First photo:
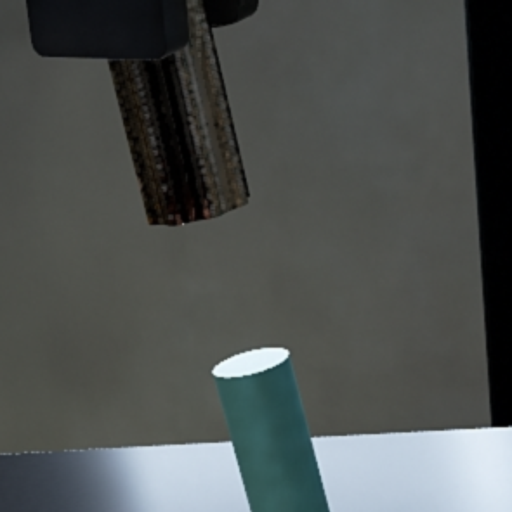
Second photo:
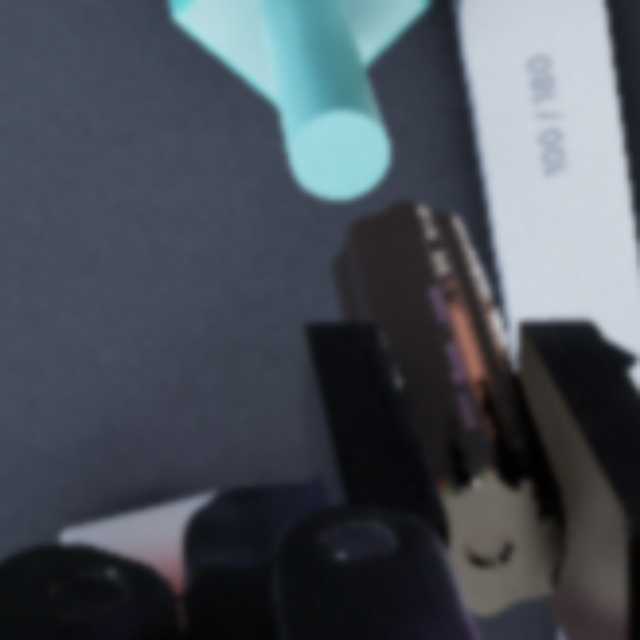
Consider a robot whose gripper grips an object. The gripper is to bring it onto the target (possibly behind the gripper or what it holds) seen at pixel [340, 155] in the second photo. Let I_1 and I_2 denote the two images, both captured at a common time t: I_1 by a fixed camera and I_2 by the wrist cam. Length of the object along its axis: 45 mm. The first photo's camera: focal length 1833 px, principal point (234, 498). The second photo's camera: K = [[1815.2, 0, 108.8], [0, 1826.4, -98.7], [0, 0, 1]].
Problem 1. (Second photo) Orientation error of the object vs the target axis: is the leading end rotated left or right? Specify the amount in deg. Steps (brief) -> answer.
Leading end at (404, 265)
30 mm back along its center line: (456, 439)
If it were straight, that would be at (458, 446)
The difference has a component of 0.1 px left
At about 11.16 px/mm, that's 0.1 / 11.16 = 0.0 mm
Its back end leans asin(0.0 / 30) = 0° that way
=> 0°

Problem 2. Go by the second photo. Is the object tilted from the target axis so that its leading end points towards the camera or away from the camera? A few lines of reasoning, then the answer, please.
Leading end at (404, 265)
30 mm back along its center line: (456, 439)
If it were straight, that would be at (458, 446)
The difference has a component of 7.5 px towards the camera
At about 9.18 px/mm, that's 7.5 / 9.18 = 0.8 mm
Its back end leans asin(0.8 / 30) = 2° that way, so its leading end points away from the camera
=> Away

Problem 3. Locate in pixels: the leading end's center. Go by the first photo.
(199, 209)

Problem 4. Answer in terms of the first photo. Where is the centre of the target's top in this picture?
(250, 362)

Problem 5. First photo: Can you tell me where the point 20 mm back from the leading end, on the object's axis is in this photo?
(166, 72)

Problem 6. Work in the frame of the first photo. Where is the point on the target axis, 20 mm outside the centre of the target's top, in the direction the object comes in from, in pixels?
(216, 235)

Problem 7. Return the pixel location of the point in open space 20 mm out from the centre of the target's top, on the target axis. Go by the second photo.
(364, 245)

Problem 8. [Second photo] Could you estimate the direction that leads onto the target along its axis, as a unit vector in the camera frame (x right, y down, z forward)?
[-0.01, -0.36, 0.93]

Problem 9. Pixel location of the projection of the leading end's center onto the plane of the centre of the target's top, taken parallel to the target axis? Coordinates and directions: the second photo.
(370, 150)

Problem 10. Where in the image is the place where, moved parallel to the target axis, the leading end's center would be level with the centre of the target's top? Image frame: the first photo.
(242, 371)
